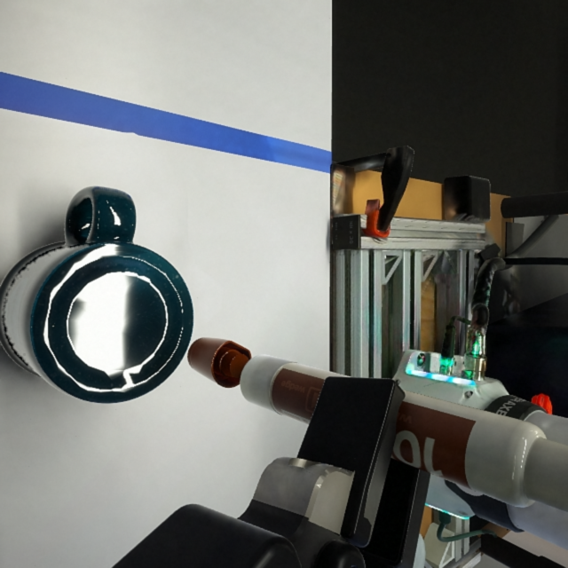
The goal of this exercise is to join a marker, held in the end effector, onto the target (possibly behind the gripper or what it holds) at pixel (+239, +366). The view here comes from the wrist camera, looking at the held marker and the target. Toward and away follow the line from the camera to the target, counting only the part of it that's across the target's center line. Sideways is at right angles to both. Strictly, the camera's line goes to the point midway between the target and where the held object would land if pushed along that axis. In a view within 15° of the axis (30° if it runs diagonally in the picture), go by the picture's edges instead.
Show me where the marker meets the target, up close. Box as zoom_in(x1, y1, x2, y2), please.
zoom_in(220, 330, 330, 440)
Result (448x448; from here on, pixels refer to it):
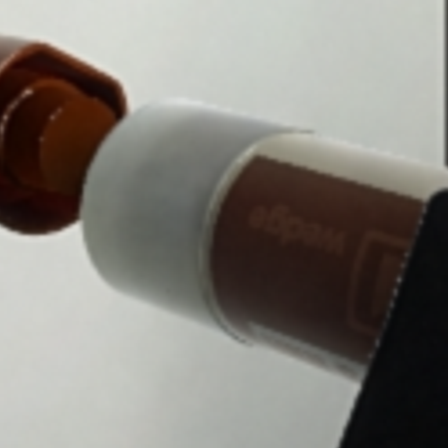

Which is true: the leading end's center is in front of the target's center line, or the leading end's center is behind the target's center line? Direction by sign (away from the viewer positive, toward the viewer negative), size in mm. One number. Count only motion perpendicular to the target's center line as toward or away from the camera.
+1.7

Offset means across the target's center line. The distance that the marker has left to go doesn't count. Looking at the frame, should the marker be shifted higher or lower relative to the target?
Higher

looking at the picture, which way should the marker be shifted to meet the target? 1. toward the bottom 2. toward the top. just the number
2

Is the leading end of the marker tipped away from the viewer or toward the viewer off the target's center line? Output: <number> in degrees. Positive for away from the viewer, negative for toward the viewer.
-1
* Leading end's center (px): [161, 198]
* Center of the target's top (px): [80, 147]
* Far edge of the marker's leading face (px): [233, 221]
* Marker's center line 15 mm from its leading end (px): [273, 234]
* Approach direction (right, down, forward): [-0.64, -0.04, 0.77]
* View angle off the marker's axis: 40 degrees
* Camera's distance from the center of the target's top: 17.4 cm
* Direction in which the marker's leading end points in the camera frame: [-0.65, -0.04, 0.76]
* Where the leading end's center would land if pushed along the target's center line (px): [87, 173]
